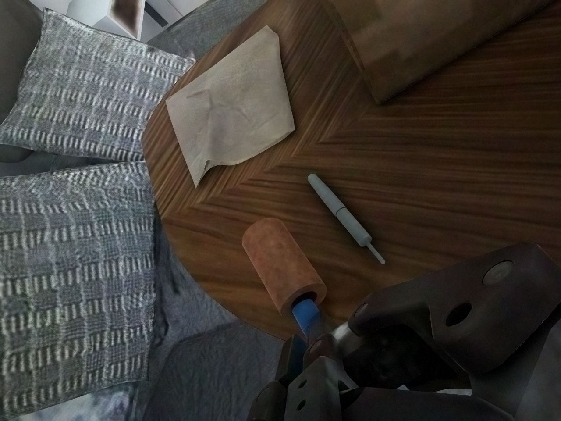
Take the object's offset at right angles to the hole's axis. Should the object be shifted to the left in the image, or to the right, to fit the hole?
It should be shifted to the right.
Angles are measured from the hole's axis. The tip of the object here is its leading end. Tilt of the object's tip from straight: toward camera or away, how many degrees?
Toward, 7°
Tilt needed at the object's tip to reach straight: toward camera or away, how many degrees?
Away, 7°
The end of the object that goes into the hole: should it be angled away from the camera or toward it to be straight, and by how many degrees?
Away from the camera, 7°
